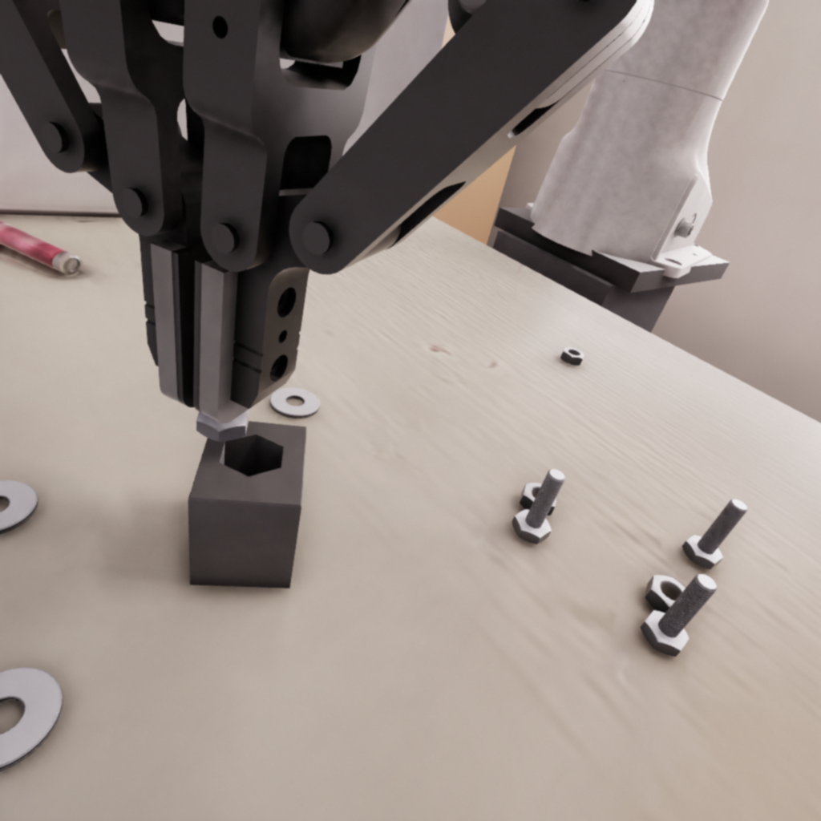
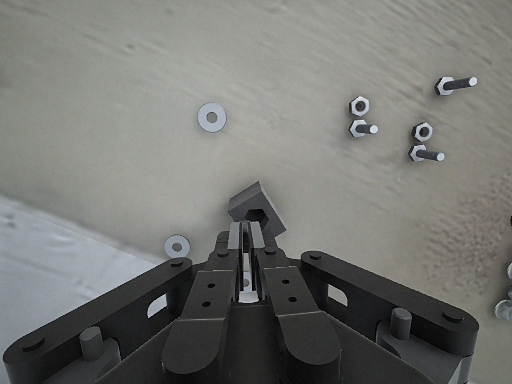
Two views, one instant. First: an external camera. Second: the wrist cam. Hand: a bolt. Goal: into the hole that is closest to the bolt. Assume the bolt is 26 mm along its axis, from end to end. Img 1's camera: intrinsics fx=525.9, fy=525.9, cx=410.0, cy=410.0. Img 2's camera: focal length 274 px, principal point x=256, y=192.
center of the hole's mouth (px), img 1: x=252, y=454
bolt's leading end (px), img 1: x=223, y=426
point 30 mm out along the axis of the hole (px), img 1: x=259, y=356
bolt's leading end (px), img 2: x=245, y=229
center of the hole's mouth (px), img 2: x=255, y=220
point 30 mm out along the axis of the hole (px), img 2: x=258, y=239
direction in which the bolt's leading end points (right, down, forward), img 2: [-0.06, -0.26, 0.96]
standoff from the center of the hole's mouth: 0.0075 m
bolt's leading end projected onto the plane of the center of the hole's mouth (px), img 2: x=244, y=224
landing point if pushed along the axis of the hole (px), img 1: x=222, y=449
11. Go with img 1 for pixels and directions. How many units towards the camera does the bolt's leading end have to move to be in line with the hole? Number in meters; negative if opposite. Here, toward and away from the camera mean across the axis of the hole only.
0.0019
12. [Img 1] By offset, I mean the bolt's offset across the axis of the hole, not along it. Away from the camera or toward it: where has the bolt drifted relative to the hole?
Away from it
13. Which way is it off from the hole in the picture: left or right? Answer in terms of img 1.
Left
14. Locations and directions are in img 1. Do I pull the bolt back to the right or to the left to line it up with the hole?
right
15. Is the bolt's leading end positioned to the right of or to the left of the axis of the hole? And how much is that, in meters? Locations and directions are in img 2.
0.0073 m left
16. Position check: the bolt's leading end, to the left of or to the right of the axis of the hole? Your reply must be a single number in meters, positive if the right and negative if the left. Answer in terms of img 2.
-0.0073
